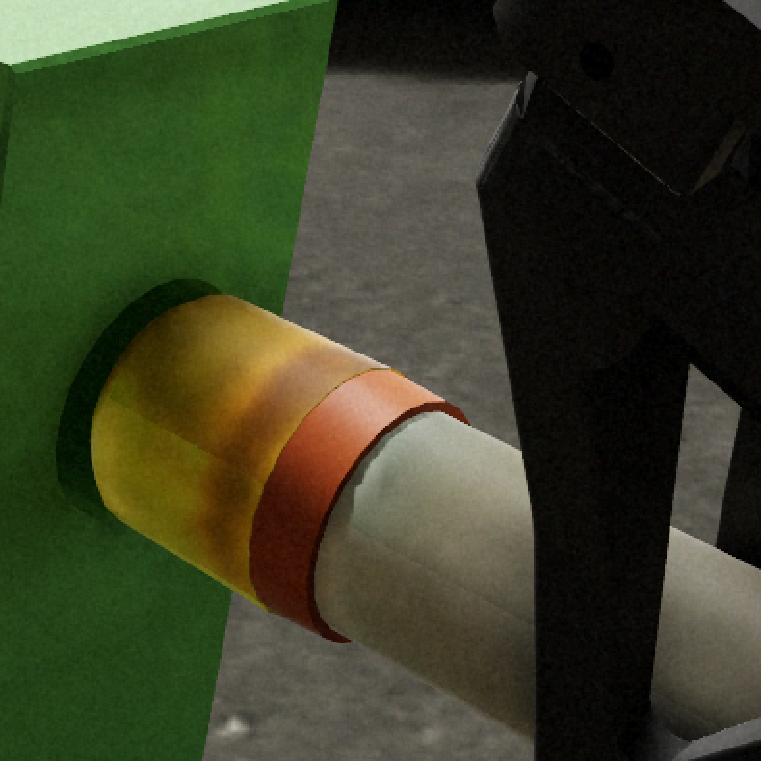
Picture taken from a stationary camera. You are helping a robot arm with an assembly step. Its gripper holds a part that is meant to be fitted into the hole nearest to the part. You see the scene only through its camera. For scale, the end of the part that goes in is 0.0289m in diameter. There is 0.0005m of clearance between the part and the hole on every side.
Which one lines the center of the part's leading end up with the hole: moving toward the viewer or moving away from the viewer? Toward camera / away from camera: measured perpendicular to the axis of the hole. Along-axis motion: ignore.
away
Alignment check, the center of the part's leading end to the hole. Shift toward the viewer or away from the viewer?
away
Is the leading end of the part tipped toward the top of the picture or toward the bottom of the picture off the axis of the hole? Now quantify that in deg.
0 degrees
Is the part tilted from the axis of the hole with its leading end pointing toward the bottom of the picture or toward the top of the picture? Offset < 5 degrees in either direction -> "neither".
neither
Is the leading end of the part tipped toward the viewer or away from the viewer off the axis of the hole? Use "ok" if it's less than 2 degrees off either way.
ok
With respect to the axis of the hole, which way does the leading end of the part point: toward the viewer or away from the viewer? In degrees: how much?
away, 1 degree
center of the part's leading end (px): (163, 400)
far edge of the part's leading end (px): (218, 430)
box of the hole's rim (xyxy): [55, 278, 236, 520]
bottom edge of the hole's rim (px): (85, 517)
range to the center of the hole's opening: 28.0 cm
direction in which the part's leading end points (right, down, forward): [-0.73, -0.39, 0.56]
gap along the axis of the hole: 2.9 mm
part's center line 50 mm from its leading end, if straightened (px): (525, 598)
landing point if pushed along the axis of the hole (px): (144, 390)
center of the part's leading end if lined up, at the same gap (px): (167, 411)
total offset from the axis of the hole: 2.0 mm
